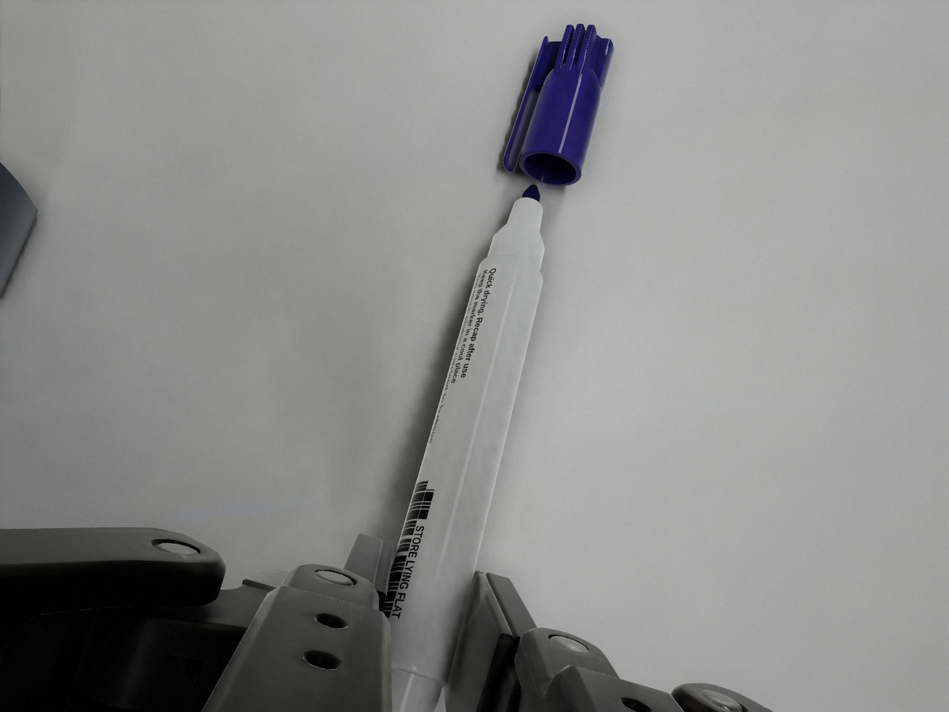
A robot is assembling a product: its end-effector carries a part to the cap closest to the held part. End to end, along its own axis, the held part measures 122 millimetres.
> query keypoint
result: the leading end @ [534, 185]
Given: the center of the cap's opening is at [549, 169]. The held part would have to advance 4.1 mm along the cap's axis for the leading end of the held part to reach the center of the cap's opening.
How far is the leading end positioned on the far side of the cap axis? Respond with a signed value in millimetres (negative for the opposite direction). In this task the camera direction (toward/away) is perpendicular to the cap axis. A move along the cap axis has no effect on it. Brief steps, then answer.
Leading end at [534, 185], cap at [549, 169]
Gap along the axis ≈ 4.1 mm
Pushed straight in, it lands at [538, 171]
Its miss has a component of 5.4 px to the far side
Scale that way ≈ 2.11 px/mm
Offset = 5.4 / 2.11 = 2.6 mm
Answer: 2.6

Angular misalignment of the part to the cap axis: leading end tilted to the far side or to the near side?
Far side

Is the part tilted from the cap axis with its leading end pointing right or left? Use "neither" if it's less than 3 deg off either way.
neither

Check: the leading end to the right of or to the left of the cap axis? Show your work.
Leading end at [534, 185], cap at [549, 169]
Gap along the axis ≈ 4.1 mm
Pushed straight in, it lands at [538, 171]
Its miss has a component of 10.5 px left
Scale that way ≈ 4.05 px/mm
Offset = 10.5 / 4.05 = 2.6 mm
Answer: Left
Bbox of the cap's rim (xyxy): [523, 153, 576, 184]
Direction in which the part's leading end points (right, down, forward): [0.23, -0.83, 0.50]
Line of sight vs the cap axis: 60 deg
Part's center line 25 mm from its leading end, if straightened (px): [507, 276]
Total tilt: 15 deg
